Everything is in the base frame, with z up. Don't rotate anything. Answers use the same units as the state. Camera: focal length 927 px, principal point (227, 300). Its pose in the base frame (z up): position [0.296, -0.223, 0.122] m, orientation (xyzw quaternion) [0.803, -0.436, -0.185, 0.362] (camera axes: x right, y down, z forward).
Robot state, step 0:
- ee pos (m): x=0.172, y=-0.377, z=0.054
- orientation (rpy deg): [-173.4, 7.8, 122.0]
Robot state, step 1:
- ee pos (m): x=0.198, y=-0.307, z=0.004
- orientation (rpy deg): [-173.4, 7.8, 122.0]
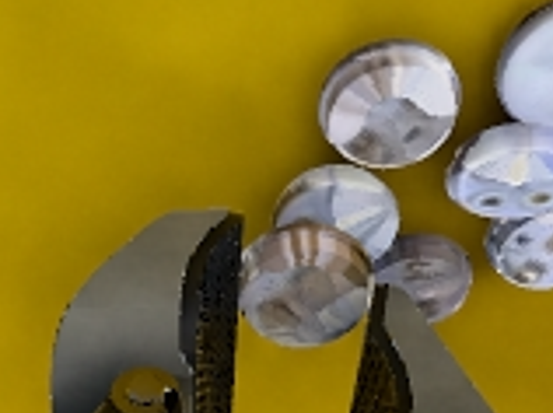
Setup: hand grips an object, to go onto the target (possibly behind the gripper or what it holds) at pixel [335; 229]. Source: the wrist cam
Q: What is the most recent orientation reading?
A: [-173.4, 7.8, 122.0]
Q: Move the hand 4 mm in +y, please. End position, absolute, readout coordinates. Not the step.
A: x=0.198, y=-0.303, z=0.004
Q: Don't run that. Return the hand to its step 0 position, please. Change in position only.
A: x=-0.026, y=-0.070, z=0.050
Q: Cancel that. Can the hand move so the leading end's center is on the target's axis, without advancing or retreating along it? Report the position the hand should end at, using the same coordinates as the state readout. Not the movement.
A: x=0.199, y=-0.317, z=0.004
